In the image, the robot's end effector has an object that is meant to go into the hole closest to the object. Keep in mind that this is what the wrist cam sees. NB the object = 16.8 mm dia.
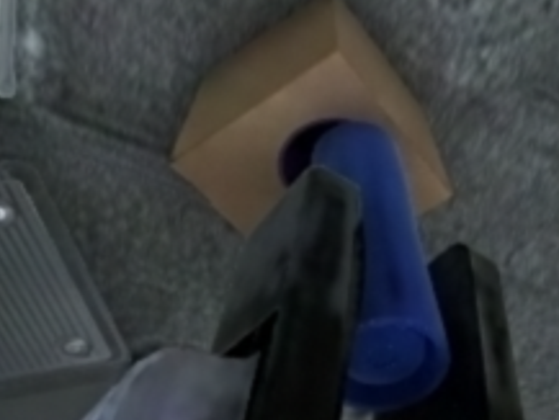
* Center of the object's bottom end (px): [355, 159]
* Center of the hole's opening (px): [332, 165]
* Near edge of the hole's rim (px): [328, 122]
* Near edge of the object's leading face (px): [352, 121]
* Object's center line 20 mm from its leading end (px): [365, 229]
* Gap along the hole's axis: 2.5 mm
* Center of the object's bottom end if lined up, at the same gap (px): [332, 172]
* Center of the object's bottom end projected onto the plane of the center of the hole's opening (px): [354, 152]

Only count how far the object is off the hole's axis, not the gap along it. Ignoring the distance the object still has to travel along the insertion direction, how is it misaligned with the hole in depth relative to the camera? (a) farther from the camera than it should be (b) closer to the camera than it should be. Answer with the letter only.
b

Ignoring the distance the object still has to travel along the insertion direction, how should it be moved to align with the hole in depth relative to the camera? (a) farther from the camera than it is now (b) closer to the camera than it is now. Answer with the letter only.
a

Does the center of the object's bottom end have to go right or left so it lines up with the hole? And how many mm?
4.5 mm left

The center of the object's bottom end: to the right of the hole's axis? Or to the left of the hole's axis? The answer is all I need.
Right
